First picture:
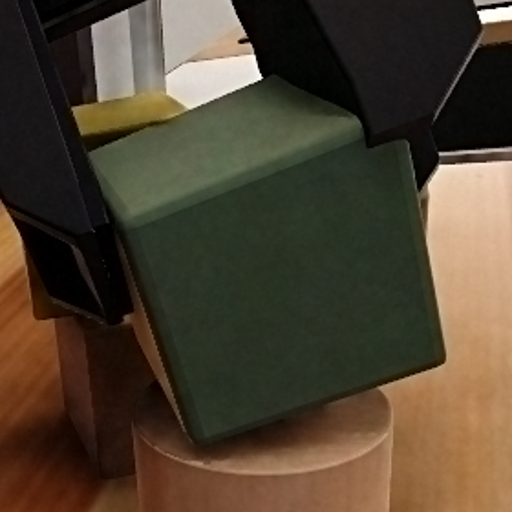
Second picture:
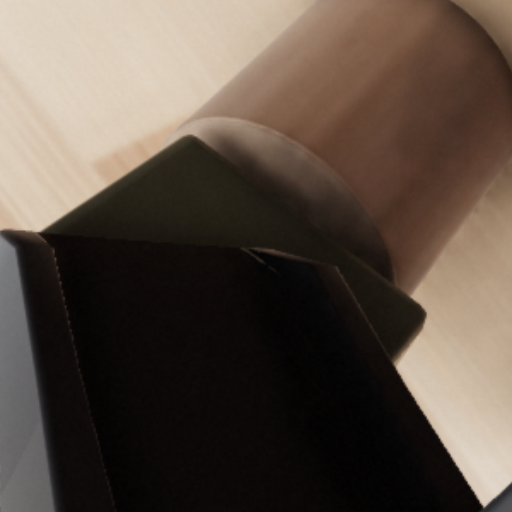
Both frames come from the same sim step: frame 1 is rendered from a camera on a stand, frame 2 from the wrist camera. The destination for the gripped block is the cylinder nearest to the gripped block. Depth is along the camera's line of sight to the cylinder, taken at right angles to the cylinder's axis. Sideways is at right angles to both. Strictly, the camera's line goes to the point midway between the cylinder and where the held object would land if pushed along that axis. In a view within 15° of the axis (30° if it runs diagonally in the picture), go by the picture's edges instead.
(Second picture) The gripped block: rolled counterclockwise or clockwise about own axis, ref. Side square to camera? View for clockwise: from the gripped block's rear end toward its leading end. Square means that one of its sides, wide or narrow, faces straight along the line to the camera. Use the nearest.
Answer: Counterclockwise
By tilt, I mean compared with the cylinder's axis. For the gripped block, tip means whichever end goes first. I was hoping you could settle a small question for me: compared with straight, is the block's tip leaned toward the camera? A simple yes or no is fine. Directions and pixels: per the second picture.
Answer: No
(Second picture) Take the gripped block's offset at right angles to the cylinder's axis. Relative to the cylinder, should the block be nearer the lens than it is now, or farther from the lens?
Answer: Nearer
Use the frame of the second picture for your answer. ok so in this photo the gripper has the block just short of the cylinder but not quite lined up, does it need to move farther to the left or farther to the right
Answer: farther to the left
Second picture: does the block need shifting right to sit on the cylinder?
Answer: no
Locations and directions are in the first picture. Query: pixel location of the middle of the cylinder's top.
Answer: (255, 406)
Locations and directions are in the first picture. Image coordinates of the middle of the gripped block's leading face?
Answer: (271, 351)
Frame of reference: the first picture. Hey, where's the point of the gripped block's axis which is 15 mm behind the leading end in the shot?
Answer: (239, 240)
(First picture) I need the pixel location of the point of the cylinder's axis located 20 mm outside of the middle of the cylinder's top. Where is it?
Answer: (250, 247)
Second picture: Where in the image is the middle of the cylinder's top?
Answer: (267, 242)
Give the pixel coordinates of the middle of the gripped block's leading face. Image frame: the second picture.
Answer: (254, 310)
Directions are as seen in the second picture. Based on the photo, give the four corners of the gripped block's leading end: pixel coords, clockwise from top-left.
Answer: (186, 126), (438, 314), (315, 480), (103, 307)
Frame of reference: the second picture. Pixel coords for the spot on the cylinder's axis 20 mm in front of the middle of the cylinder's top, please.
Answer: (143, 377)
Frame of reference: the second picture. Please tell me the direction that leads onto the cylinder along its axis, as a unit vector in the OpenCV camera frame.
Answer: [0.58, -0.56, 0.59]
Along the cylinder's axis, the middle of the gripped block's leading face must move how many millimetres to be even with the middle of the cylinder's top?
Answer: 5.4 mm
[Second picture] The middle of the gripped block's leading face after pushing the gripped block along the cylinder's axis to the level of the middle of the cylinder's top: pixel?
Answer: (283, 276)
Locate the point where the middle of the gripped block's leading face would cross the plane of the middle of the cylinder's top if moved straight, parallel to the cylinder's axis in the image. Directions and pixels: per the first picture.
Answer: (271, 391)
